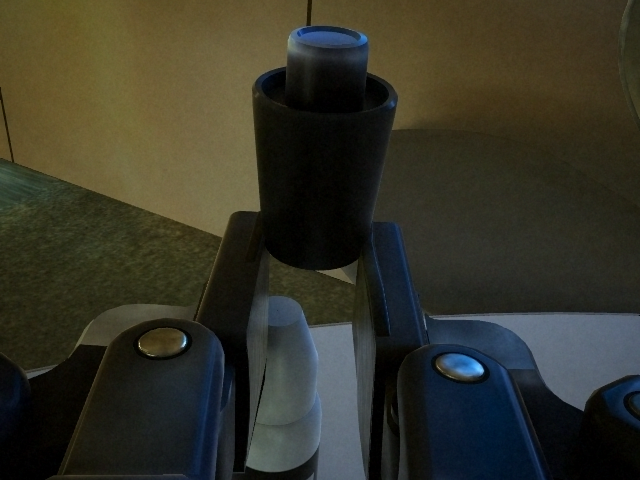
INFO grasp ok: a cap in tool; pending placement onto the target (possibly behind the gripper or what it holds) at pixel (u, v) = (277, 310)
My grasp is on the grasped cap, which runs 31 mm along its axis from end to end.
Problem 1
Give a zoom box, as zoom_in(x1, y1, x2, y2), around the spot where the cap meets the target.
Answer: zoom_in(210, 20, 570, 380)
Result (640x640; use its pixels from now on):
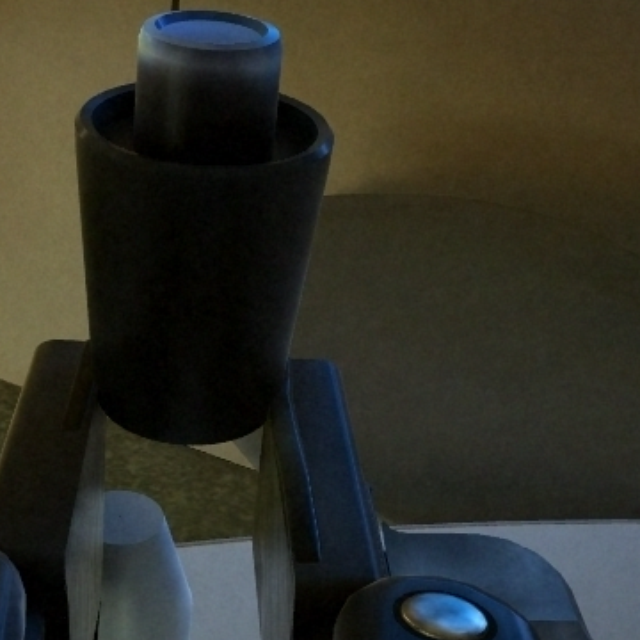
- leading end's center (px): [186, 394]
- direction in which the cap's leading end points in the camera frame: [-0.06, 0.84, 0.53]
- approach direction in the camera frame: [-0.06, 0.85, 0.53]
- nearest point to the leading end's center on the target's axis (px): [125, 376]
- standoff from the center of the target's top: 15.0 mm
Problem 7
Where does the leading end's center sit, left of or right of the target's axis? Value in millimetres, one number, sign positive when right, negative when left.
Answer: 5.2
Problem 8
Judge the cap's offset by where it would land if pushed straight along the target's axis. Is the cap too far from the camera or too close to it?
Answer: Too close to the camera, by 2.4 mm.
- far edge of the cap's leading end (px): [186, 347]
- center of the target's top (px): [120, 516]
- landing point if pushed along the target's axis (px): [176, 536]
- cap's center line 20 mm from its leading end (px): [201, 168]
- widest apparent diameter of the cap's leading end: 186 px
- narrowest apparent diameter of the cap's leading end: 100 px
